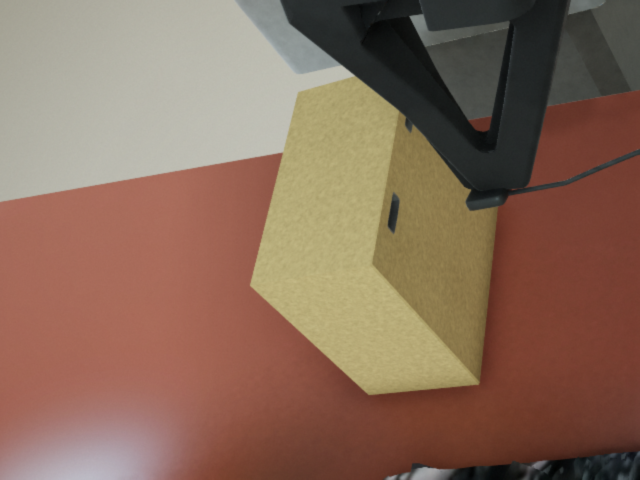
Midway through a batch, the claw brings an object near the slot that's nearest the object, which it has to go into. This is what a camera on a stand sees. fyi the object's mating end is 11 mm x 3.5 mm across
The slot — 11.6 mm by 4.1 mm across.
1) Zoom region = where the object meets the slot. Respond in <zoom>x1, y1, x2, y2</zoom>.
<zoom>370, 30, 640, 300</zoom>
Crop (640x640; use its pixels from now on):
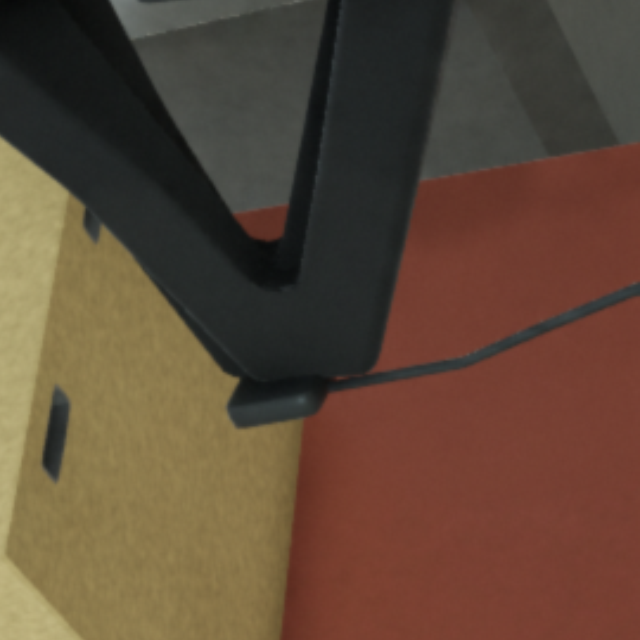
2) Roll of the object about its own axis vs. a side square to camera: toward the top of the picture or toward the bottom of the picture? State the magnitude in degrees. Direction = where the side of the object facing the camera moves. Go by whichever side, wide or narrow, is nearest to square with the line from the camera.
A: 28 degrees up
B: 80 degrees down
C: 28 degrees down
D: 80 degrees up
C
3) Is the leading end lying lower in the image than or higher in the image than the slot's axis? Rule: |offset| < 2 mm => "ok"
ok
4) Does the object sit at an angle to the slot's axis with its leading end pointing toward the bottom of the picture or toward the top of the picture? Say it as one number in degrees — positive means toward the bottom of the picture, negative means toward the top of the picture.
0
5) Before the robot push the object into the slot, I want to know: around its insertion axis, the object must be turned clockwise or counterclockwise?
Counterclockwise
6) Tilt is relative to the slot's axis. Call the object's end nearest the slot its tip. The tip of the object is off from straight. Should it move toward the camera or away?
toward
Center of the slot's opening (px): [56, 433]
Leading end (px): [239, 395]
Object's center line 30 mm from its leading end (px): [488, 348]
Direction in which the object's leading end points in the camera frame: [-0.81, 0.15, 0.57]
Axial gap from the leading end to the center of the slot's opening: 23.9 mm
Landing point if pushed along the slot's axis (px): [56, 431]
